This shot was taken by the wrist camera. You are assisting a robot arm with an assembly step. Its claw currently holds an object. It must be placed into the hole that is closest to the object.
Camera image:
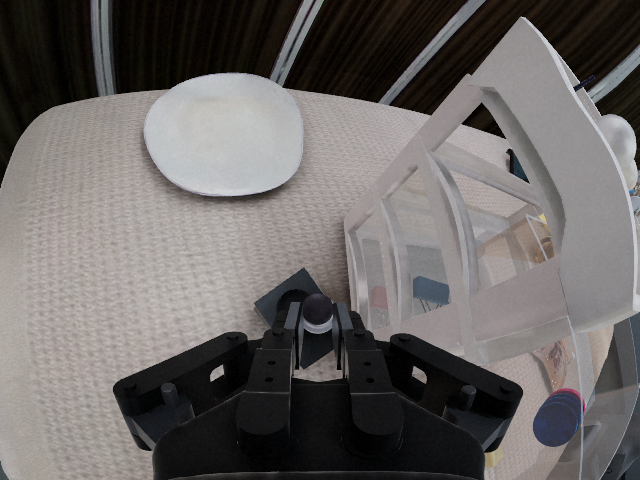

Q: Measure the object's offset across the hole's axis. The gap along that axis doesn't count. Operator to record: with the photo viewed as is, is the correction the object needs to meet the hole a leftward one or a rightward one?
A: Leftward
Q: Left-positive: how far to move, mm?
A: 13.7 mm
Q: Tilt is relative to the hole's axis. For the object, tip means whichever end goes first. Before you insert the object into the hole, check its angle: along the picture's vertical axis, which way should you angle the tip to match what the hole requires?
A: Up
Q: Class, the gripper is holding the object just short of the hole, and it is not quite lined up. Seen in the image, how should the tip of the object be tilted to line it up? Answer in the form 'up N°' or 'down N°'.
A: up 20°
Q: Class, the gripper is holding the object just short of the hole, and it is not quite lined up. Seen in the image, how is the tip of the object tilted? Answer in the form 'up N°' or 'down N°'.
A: down 20°
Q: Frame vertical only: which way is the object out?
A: Toward the bottom
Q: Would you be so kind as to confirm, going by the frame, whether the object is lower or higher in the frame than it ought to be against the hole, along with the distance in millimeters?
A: Lower, 2.0 mm
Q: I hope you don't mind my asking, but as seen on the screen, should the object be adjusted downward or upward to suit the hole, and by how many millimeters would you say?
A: Upward, 2.0 mm
